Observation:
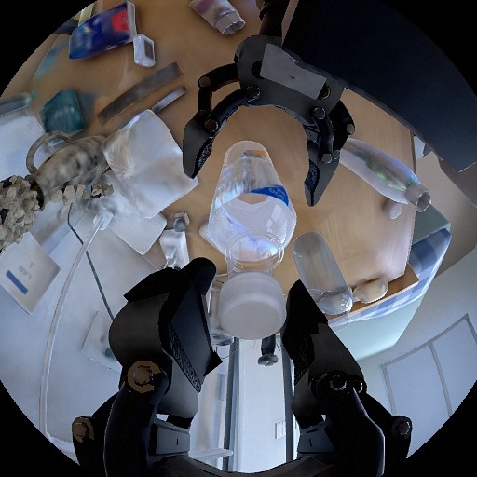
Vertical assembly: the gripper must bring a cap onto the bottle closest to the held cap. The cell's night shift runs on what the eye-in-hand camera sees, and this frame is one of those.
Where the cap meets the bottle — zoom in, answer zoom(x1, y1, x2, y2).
zoom(200, 230, 300, 330)
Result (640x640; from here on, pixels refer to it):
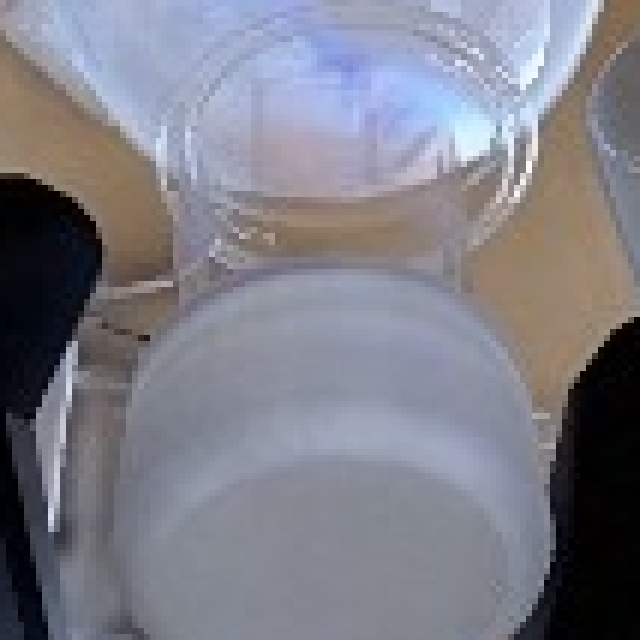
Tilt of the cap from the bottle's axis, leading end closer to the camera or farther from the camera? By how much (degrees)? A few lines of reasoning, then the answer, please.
If it were straight, the cap would be seen about 55° from end-on
It's seen about 41° from end-on
Its rear end leans 55 - 41 = 14° closer to the camera, so its leading end points farther from the camera
So: farther, 14°
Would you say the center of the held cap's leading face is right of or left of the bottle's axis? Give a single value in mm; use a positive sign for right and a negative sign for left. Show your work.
Leading end at [328, 415], bottle at [324, 294]
Gap along the axis ≈ 9.9 mm
Pushed straight on, it lands at [324, 314]
Its miss has a component of 0.9 px left
Scale that way ≈ 12.6 px/mm
Offset = 0.9 / 12.6 = 0.1 mm
So: -0.1
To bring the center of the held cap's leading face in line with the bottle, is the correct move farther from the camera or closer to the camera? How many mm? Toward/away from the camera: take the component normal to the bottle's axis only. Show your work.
Leading end at [328, 415], bottle at [324, 294]
Gap along the axis ≈ 9.9 mm
Pushed straight on, it lands at [324, 314]
Its miss has a component of 20.3 px farther from the camera
Scale that way ≈ 8.03 px/mm
Offset = 20.3 / 8.03 = 2.5 mm
So: closer, 2.5 mm
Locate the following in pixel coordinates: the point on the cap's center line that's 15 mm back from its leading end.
[331, 562]
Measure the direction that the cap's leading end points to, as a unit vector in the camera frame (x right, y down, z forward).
[0.04, -0.40, 0.91]
